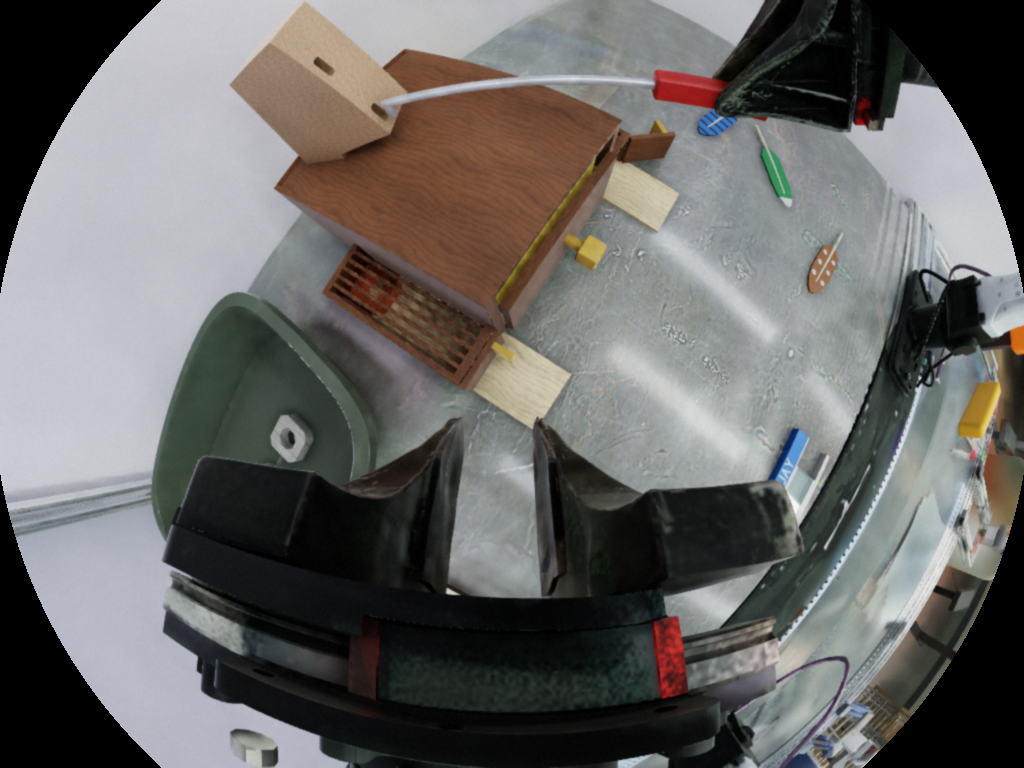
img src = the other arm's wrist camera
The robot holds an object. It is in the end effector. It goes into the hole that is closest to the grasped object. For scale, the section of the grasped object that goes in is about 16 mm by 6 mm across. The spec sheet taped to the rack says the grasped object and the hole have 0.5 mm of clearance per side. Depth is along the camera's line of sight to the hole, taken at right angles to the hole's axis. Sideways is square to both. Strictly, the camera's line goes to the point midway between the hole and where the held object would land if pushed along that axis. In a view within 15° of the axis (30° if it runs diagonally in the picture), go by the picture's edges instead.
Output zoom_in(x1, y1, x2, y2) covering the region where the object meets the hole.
zoom_in(350, 50, 470, 170)
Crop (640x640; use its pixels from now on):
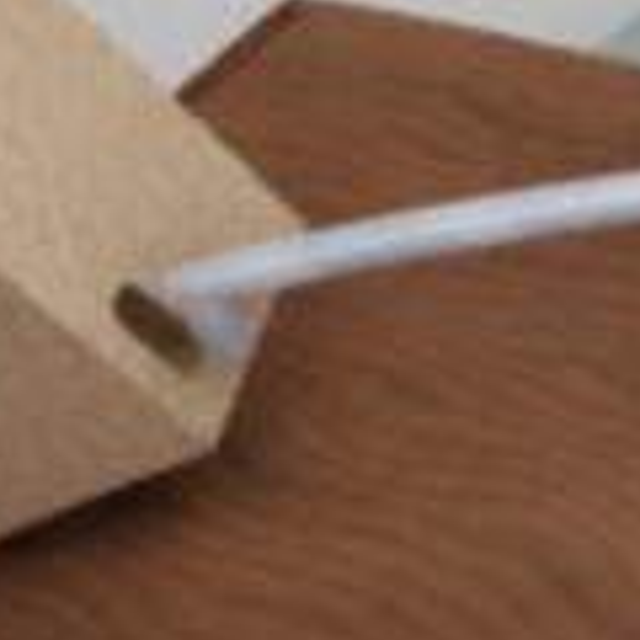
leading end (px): (189, 317)
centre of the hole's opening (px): (159, 331)
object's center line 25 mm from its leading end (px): (370, 275)
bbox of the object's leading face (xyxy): [160, 268, 216, 364]
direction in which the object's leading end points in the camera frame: [-0.98, -0.06, 0.17]
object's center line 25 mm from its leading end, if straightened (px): (343, 256)
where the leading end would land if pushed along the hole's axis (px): (158, 330)

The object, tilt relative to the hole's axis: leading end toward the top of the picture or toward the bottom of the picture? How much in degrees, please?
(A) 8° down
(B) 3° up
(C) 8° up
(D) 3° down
C

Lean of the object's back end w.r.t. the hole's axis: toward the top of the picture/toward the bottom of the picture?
down

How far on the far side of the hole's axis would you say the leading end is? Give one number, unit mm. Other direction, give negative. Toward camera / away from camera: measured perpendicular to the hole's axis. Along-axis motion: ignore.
0

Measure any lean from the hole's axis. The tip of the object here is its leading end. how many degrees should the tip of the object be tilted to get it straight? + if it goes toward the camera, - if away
-11°

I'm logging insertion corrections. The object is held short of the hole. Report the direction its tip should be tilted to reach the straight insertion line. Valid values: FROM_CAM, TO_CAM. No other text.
FROM_CAM

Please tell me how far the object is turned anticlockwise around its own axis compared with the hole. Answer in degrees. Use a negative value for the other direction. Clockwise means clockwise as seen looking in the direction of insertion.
-5
